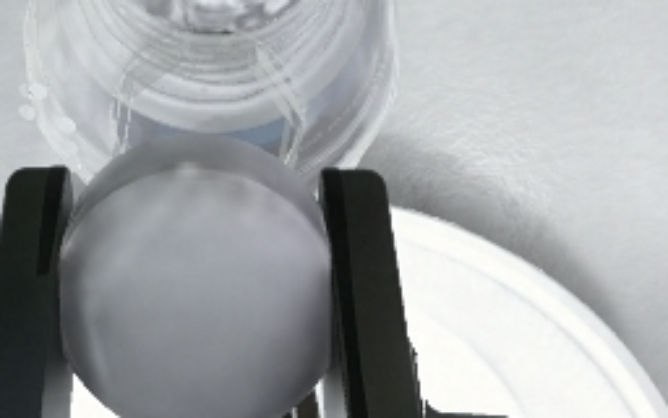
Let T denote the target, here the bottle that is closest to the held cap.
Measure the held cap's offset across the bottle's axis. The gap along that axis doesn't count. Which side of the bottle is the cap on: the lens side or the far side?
the far side
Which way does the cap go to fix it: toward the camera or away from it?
Toward the camera, 6.8 mm.
